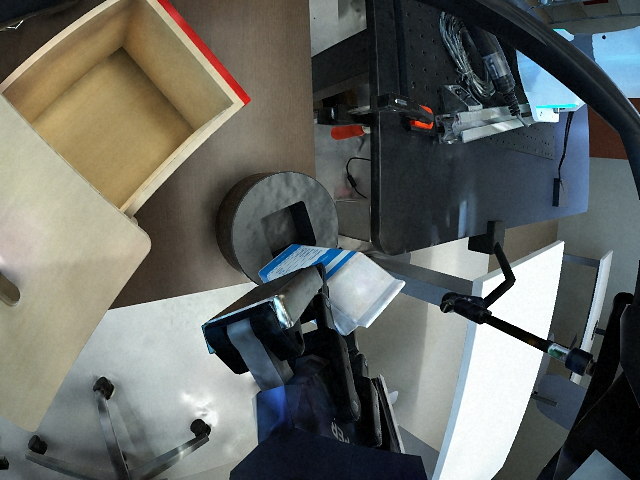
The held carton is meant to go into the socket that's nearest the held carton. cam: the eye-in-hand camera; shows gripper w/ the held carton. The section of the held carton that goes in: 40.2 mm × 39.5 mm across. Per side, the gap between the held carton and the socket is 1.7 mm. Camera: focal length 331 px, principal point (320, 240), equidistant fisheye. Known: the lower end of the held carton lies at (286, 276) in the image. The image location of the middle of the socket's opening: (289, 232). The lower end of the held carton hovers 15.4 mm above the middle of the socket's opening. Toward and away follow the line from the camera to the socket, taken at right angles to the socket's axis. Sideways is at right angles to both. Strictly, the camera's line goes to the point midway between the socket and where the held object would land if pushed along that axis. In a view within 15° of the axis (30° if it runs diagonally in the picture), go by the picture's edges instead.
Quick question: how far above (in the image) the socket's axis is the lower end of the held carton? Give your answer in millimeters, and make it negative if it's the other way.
-34.0
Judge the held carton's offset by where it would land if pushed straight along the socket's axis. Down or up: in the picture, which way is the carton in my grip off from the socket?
down
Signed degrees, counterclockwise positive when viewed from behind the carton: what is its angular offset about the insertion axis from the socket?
+10
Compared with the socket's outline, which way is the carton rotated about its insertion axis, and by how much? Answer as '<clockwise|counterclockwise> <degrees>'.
counterclockwise 10
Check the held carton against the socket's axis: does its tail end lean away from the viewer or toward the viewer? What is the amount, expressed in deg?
away, 1°
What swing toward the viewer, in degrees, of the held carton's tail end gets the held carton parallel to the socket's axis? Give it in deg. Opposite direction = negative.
1
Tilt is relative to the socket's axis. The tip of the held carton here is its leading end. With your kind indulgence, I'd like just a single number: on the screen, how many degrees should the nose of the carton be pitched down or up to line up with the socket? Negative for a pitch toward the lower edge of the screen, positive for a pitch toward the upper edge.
+6°
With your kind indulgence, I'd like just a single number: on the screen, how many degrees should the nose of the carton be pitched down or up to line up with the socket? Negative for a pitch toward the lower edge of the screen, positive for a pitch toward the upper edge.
+6°
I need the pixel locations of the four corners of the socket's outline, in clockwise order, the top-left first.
(259, 219), (303, 199), (317, 244), (275, 266)
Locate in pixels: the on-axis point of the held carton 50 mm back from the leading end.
(325, 286)
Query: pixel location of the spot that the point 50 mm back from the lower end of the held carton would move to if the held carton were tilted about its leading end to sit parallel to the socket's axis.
(321, 294)
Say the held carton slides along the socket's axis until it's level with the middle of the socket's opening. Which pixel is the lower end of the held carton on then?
(278, 271)
